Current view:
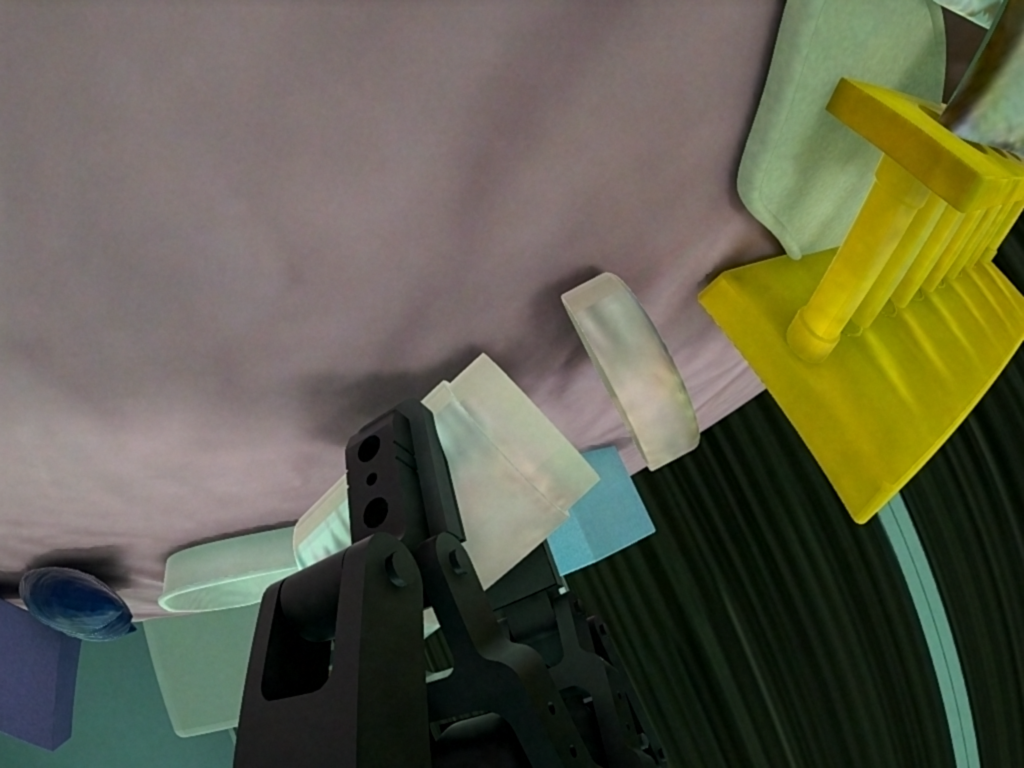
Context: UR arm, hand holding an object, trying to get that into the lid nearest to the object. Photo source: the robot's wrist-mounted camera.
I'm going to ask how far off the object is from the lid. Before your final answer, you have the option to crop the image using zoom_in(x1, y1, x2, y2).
zoom_in(430, 180, 800, 550)
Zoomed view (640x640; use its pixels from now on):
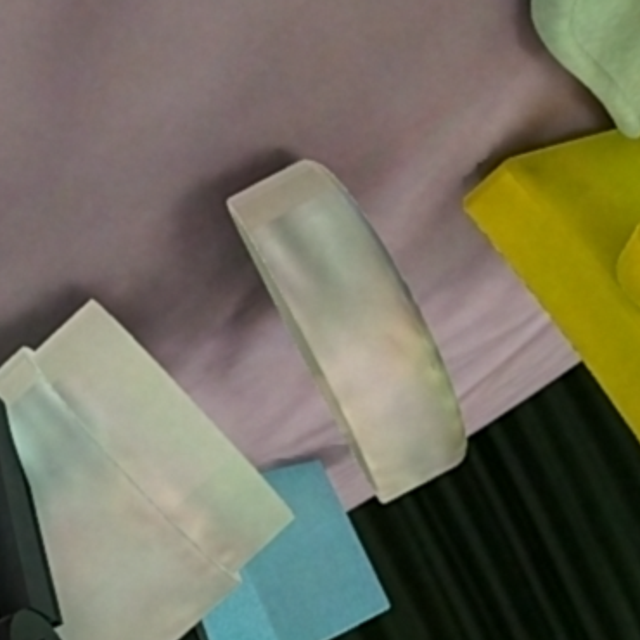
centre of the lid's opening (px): (304, 351)
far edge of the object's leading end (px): (193, 414)
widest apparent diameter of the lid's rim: 320 px
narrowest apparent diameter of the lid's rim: 12 px
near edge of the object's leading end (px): (192, 400)
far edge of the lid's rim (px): (301, 353)
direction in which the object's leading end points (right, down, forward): [0.73, -0.68, 0.03]
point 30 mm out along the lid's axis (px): (126, 442)
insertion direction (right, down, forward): [0.88, -0.46, -0.15]
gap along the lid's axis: 19.4 mm
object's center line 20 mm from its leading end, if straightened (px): (82, 464)
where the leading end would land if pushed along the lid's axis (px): (303, 351)
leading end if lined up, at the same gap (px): (189, 411)
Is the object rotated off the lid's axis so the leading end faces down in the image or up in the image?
up
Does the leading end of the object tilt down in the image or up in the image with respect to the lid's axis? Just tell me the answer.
up
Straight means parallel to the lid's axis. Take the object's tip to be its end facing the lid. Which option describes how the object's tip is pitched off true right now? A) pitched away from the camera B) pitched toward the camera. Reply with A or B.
A
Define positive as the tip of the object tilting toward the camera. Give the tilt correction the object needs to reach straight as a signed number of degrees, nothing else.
9
